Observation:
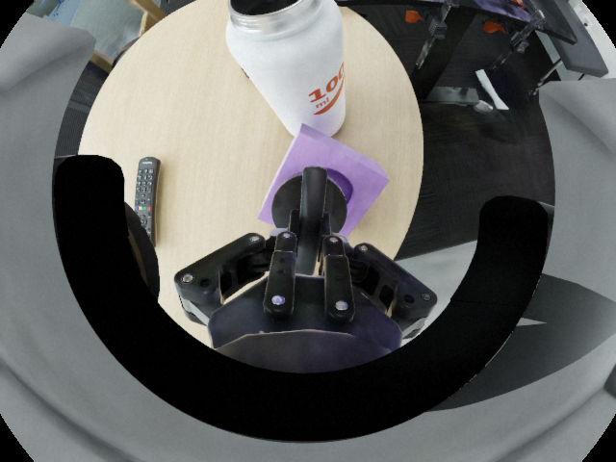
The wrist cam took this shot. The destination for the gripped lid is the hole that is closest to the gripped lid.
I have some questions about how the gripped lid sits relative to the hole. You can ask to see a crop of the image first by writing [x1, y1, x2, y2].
[210, 130, 380, 300]
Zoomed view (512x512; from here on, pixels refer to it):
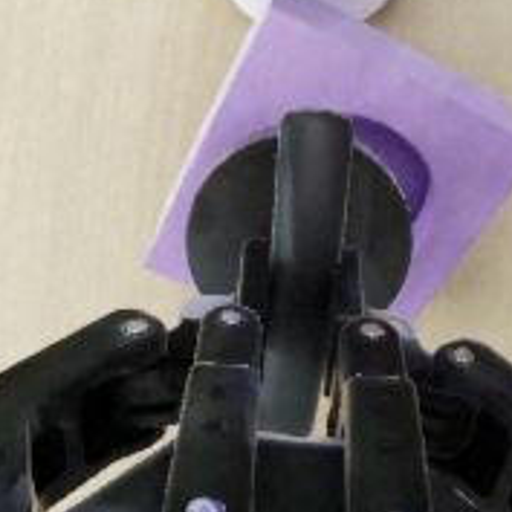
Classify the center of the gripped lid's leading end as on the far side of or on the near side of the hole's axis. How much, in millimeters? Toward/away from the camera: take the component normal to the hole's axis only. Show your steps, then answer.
Leading end at (299, 225), hole at (333, 208)
Gap along the axis ≈ 13.6 mm
Pushed straight in, it lands at (300, 205)
Its miss has a component of 3.4 px to the near side
Scale that way ≈ 2.59 px/mm
Offset = 3.4 / 2.59 = 1.3 mm
Final answer: Near side, 1.3 mm
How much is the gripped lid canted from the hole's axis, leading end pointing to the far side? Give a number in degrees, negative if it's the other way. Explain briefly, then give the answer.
Leading end at (299, 225)
50 mm back along its center line: (298, 285)
If it were straight, that would be at (294, 322)
The difference has a component of 33.3 px to the near side
At about 3.07 px/mm, that's 33.3 / 3.07 = 10.8 mm
Its tail end leans asin(10.8 / 50) = 12° that way, so its leading end points to the far side
Final answer: 12
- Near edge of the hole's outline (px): (335, 112)
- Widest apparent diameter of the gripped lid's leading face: 211 px
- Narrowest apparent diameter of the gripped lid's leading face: 200 px
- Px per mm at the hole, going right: 3.0
